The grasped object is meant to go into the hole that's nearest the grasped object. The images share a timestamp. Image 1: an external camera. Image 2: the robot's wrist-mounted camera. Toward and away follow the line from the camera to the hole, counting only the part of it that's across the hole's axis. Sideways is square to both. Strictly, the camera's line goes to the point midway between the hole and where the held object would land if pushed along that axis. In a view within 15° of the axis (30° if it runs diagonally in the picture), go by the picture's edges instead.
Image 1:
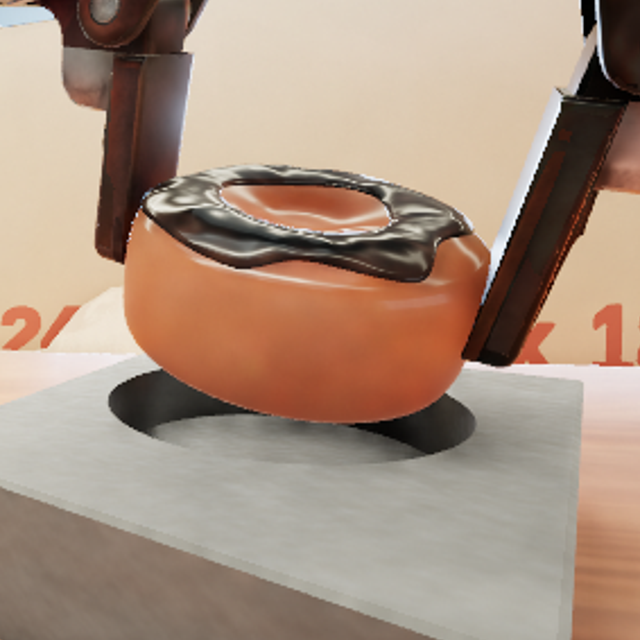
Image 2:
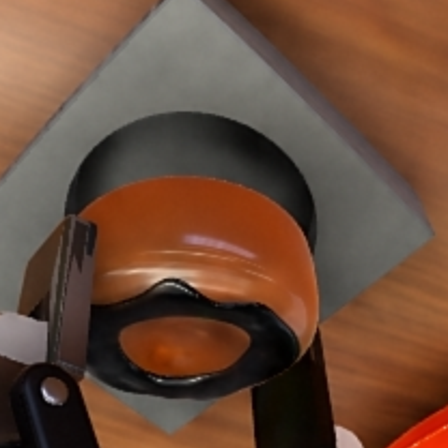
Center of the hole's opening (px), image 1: (274, 399)
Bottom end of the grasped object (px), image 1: (276, 333)
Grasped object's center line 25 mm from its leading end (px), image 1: (306, 208)
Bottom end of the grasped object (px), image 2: (185, 258)
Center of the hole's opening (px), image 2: (189, 232)
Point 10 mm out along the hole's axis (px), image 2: (185, 252)
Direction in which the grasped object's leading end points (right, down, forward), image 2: [-0.05, -0.80, 0.60]
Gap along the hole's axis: 13.1 mm
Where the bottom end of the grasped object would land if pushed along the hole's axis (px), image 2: (189, 232)
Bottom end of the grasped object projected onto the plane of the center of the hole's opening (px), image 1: (274, 399)
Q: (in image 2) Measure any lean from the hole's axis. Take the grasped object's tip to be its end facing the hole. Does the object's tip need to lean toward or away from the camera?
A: It needs to lean away from the camera.
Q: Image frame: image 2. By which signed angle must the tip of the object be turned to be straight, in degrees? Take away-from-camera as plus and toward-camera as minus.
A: +19°
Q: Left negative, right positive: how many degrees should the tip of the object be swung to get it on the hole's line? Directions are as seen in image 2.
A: 6°
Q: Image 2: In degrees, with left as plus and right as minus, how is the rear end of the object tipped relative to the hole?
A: -6°
